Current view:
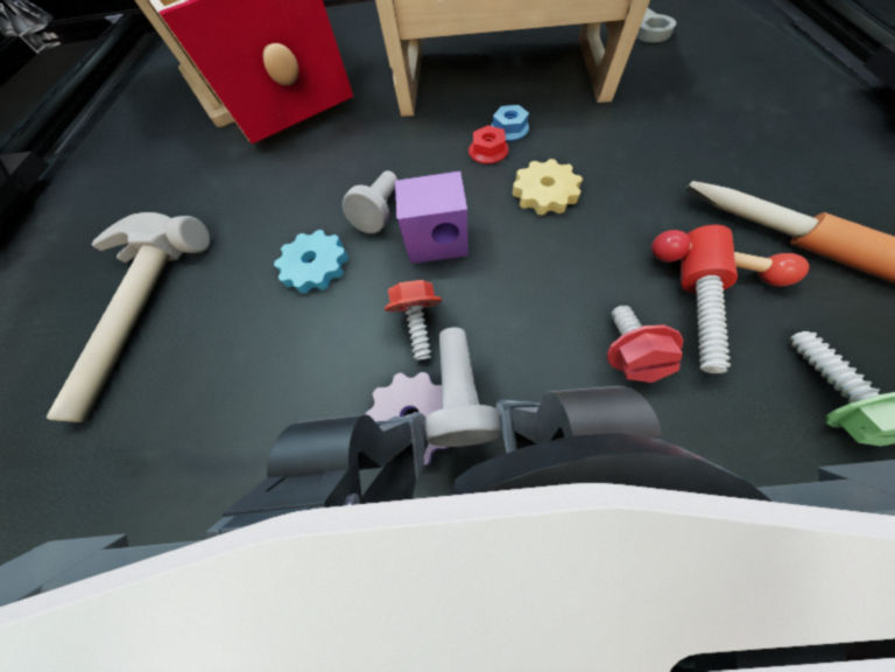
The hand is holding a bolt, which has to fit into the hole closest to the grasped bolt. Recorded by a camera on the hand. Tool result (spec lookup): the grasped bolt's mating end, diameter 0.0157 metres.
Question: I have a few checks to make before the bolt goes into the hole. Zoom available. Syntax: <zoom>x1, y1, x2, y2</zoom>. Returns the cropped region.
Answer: <zoom>330, 150, 630, 450</zoom>
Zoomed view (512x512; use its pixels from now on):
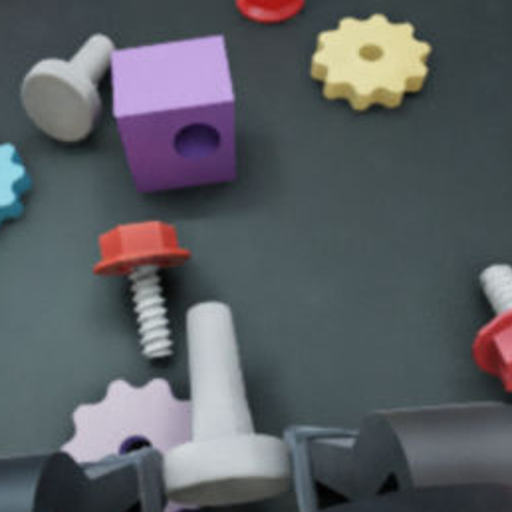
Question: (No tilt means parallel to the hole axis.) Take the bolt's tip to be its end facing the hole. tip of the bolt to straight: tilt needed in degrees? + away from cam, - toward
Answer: -7°
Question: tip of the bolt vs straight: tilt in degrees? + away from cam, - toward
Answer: +7°
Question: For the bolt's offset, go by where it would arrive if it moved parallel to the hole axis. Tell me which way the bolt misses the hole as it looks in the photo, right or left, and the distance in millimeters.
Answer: Left, 3.6 millimeters
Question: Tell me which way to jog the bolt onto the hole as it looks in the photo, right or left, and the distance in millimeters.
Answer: Right, 3.6 millimeters
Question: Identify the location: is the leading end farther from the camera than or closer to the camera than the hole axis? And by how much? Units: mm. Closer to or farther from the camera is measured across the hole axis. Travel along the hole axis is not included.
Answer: closer, 4.3 mm
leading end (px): [208, 313]
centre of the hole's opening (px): [196, 141]
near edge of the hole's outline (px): [194, 123]
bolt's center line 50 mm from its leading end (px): [227, 473]
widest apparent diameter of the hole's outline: 47 px
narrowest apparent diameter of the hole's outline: 35 px
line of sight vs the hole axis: 46°
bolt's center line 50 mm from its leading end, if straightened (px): [228, 477]
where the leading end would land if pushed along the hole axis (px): [186, 134]
